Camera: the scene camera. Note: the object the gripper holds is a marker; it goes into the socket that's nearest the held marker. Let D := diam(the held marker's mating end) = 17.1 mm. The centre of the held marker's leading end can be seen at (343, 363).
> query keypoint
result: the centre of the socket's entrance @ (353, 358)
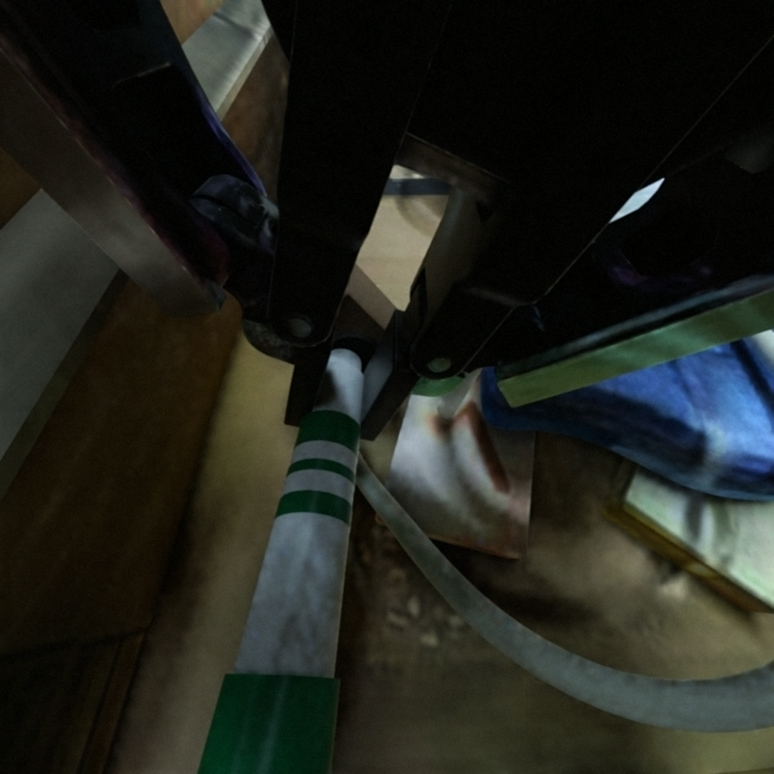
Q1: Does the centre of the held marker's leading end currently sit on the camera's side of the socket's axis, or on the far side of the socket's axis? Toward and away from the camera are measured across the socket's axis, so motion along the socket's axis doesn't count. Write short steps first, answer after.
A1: Leading end at (343, 363), socket at (353, 358)
Gap along the axis ≈ 1.9 mm
Pushed straight in, it lands at (343, 359)
Its miss has a component of 2.6 px away from the camera
Scale that way ≈ 2.1 px/mm
Offset = 2.6 / 2.1 = 1.2 mm
=> far side
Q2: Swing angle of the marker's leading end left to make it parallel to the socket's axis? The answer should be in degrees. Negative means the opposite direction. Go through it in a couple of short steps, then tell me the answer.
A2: Leading end at (343, 363)
50 mm back along its center line: (317, 498)
If it were straight, that would be at (321, 498)
The difference has a component of 4.3 px left
At about 4.15 px/mm, that's 4.3 / 4.15 = 1.0 mm
Its tail end leans asin(1.0 / 50) = 1° that way, so its leading end points right
=> 1
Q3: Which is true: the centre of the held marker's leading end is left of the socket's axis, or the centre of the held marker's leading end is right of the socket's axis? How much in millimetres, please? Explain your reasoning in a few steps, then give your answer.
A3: Leading end at (343, 363), socket at (353, 358)
Gap along the axis ≈ 1.9 mm
Pushed straight in, it lands at (343, 359)
Its miss has a component of 9.3 px left
Scale that way ≈ 2.81 px/mm
Offset = 9.3 / 2.81 = 3.3 mm
=> 3.3 mm left
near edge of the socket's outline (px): (356, 337)
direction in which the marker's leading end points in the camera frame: [0.03, -0.72, 0.70]
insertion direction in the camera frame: [0.01, -0.71, 0.70]
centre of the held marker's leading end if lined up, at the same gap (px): (352, 361)
